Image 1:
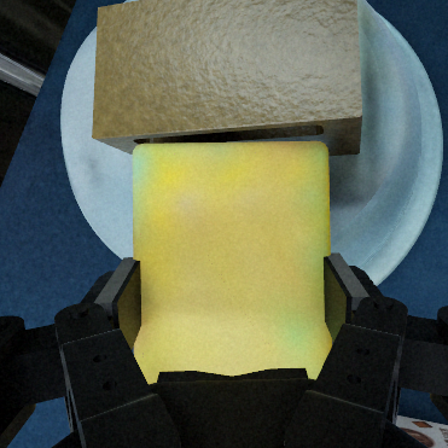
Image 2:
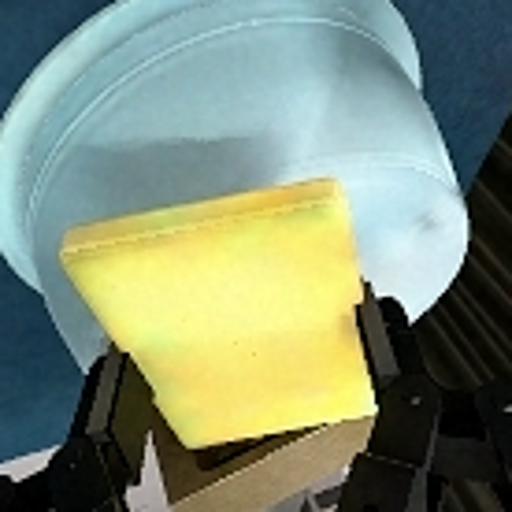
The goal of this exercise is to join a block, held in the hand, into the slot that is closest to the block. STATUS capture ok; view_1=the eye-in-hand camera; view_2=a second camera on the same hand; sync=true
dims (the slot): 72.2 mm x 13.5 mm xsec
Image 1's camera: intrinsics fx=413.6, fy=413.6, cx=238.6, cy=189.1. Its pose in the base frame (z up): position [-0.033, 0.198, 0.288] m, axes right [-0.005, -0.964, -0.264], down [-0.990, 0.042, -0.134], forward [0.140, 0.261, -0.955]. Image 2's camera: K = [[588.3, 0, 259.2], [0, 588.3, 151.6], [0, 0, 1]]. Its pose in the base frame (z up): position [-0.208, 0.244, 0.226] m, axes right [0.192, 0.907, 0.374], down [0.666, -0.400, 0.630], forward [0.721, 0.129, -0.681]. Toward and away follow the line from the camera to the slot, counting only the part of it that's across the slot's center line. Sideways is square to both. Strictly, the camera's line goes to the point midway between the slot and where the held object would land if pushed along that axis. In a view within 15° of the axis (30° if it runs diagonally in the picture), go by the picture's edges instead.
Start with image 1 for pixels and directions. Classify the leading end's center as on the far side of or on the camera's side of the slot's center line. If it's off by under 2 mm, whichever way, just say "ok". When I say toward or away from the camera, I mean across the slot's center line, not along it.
camera's side

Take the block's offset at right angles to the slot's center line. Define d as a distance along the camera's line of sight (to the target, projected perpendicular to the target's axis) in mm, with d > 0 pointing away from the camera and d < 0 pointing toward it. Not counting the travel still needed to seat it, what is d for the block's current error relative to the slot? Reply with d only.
-3.4

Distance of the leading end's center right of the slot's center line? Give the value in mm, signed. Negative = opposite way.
2.1

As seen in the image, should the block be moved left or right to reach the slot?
Left

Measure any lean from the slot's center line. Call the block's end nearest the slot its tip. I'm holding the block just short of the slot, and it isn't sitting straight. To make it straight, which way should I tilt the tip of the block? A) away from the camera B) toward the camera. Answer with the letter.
A

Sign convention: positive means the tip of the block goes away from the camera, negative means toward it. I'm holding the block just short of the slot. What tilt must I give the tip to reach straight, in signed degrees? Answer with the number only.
8

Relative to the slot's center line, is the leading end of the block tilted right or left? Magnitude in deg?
0°

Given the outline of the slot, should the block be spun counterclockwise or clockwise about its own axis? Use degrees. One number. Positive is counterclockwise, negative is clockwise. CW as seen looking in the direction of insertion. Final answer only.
16

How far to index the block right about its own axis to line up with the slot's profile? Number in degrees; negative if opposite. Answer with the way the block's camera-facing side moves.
-16

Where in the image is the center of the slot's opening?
[225, 137]

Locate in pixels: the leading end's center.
[231, 142]

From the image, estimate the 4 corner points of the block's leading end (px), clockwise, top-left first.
[133, 141], [327, 140], [320, 143], [141, 145]

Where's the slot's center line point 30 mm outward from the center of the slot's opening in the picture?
[225, 217]

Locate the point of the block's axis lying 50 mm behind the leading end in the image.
[232, 279]

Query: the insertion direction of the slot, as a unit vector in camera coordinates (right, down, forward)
[-0.01, -0.99, 0.14]

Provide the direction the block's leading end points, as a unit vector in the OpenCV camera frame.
[-0.01, -1.00, 0.01]

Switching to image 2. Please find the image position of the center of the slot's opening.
[286, 410]

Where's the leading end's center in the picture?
[280, 417]

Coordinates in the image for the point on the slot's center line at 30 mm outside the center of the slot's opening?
[272, 377]

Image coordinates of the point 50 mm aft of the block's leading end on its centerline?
[249, 338]

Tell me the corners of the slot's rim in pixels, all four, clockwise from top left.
[188, 438], [366, 349], [385, 381], [200, 476]

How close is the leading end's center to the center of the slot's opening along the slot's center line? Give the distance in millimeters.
3.0 mm

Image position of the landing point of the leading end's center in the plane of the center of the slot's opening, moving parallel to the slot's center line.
[282, 420]

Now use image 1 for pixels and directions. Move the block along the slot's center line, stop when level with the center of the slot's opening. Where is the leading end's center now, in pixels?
[231, 134]
